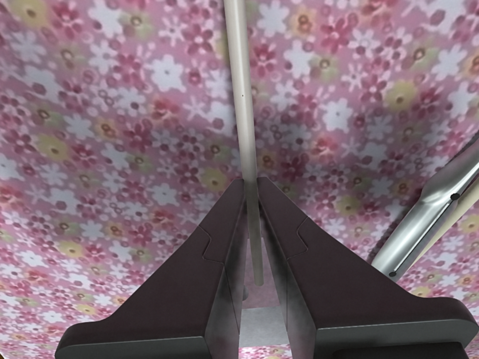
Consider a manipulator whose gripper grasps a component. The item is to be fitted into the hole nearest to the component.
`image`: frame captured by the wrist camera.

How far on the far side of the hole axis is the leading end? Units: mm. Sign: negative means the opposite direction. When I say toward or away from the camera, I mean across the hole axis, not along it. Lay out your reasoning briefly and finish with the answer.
Leading end at (259, 283), hole at (239, 293)
Gap along the axis ≈ 9.5 mm
Pushed straight in, it lands at (260, 295)
Its miss has a component of 6.1 px nearer to the camera
Scale that way ≈ 1.87 px/mm
Offset = 6.1 / 1.87 = 3.3 mm
Final answer: -3.3

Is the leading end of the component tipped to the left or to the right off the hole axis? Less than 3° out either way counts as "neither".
neither

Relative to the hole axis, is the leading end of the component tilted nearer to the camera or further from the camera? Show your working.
If it were straight, the component would be seen about 36° from end-on
It's seen about 45° from end-on
Its tail end leans 45 - 36 = 9° further from the camera, so its leading end points nearer to the camera
Final answer: nearer

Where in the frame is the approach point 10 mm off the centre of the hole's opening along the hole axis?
(236, 280)

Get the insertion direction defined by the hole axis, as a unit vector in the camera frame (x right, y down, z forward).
[0.11, 0.79, 0.60]

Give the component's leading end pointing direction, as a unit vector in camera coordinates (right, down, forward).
[0.09, 0.88, 0.47]
